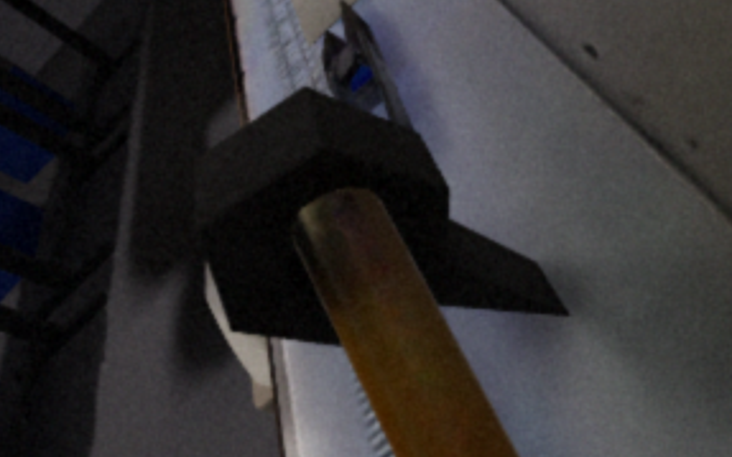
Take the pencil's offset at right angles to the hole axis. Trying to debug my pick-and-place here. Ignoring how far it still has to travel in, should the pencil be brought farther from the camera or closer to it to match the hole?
Farther
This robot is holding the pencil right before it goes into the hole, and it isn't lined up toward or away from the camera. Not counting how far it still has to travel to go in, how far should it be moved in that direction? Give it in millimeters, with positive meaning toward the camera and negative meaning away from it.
-12 mm
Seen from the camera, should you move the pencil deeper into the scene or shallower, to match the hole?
Deeper
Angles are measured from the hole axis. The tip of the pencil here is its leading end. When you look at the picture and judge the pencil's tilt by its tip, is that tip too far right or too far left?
The tip is too far left.
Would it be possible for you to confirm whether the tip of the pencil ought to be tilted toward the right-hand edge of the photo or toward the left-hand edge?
It ought to be tilted toward the right-hand edge.
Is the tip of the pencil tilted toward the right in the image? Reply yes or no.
no
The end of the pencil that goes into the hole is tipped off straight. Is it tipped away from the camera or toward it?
toward
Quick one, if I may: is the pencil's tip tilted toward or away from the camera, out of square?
Toward
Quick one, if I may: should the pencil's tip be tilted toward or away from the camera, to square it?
Away
